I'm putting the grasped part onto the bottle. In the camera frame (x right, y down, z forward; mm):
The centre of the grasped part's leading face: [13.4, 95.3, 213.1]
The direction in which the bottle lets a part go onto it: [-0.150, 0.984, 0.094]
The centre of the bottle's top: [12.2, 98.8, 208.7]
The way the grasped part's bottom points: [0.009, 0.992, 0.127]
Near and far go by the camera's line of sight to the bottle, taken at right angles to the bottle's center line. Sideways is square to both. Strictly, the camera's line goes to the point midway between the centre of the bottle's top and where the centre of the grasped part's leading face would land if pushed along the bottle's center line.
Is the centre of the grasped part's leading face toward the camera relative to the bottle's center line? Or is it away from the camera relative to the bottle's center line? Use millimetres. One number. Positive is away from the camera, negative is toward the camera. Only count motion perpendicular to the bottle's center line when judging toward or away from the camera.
4.7
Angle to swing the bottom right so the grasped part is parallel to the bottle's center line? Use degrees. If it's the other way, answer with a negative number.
-9
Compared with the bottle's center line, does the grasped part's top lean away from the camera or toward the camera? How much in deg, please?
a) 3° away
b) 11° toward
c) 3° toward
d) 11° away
c
